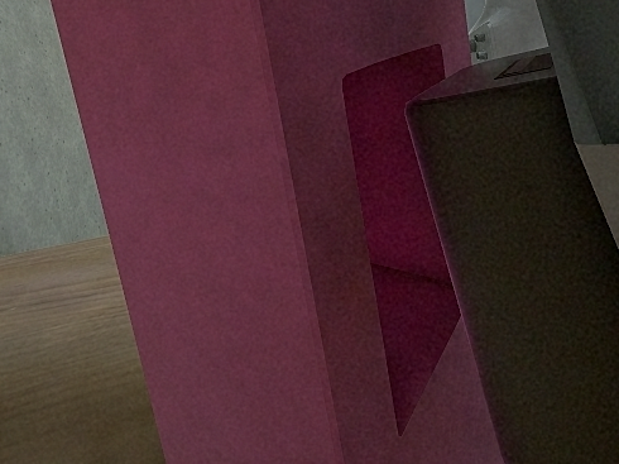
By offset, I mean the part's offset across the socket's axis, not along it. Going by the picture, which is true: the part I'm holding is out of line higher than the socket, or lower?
lower
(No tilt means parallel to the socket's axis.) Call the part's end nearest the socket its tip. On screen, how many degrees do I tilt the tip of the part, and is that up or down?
7°, up
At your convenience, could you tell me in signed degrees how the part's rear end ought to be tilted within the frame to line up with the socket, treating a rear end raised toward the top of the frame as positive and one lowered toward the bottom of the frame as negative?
-7°
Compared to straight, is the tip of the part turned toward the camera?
No
